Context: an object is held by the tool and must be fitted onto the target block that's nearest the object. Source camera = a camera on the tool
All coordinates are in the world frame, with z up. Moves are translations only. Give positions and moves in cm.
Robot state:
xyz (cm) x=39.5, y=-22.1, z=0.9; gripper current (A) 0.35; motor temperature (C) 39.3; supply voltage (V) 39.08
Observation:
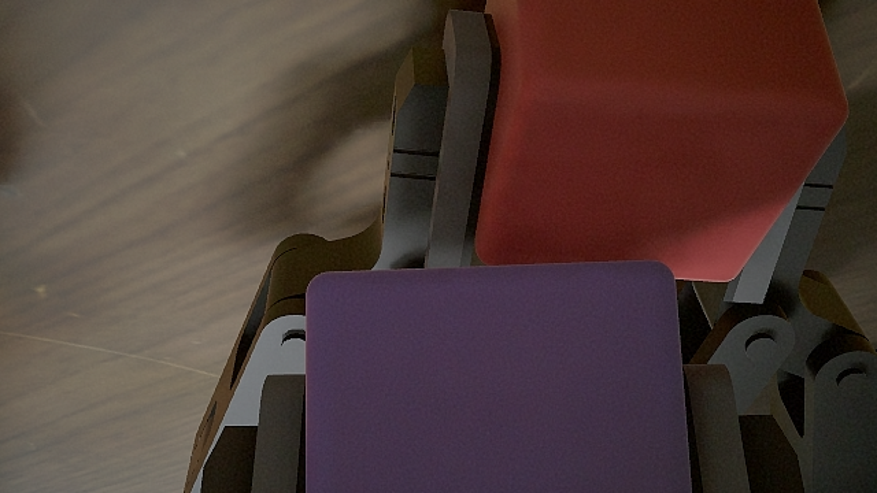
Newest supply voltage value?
39.08 V

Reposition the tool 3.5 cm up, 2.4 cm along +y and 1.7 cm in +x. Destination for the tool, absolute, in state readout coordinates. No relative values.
x=41.2, y=-19.7, z=4.4

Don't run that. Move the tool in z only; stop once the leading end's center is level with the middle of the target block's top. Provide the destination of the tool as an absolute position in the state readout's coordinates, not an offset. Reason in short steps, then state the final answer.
Now at x=39.5, y=-22.1, z=0.9
Move by x=0.0, y=0.0, z=-1.4
x: 39.5 + 0.0 = 39.5
y: -22.1 + 0.0 = -22.1
z: 0.9 - 1.4 = -0.5
Answer: x=39.5, y=-22.1, z=-0.5
